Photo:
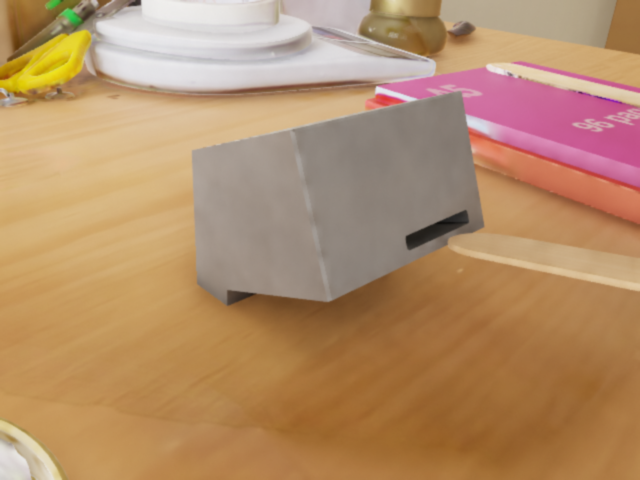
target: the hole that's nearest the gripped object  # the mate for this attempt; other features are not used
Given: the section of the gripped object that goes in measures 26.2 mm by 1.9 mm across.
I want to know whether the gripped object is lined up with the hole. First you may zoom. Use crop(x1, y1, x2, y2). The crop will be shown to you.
crop(290, 70, 640, 420)
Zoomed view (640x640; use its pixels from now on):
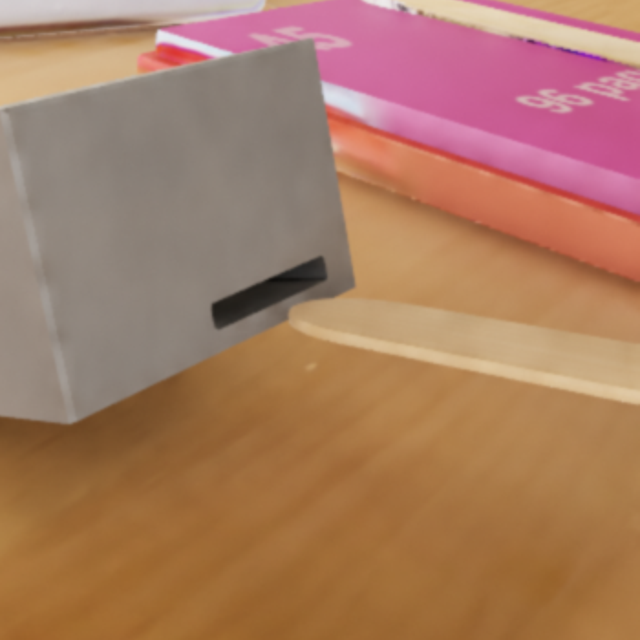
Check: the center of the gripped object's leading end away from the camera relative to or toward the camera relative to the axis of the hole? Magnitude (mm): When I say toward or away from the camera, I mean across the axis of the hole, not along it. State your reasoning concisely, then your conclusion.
Leading end at (299, 307), hole at (272, 291)
Gap along the axis ≈ 3.0 mm
Pushed straight in, it lands at (283, 307)
Its miss has a component of 10.9 px away from the camera
Scale that way ≈ 4.09 px/mm
Offset = 10.9 / 4.09 = 2.7 mm
Final answer: 2.7 mm away
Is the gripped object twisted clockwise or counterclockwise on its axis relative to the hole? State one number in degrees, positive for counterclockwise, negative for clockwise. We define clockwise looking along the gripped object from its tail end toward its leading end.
-9
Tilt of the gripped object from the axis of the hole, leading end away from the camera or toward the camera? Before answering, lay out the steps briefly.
If it were straight, the gripped object would be seen about 53° from end-on
It's seen about 64° from end-on
Its tail end leans 64 - 53 = 11° away from the camera, so its leading end points toward the camera
Final answer: toward
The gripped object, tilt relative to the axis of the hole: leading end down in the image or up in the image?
up
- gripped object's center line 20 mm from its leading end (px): (425, 331)
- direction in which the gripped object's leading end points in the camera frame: [-0.78, -0.17, 0.61]
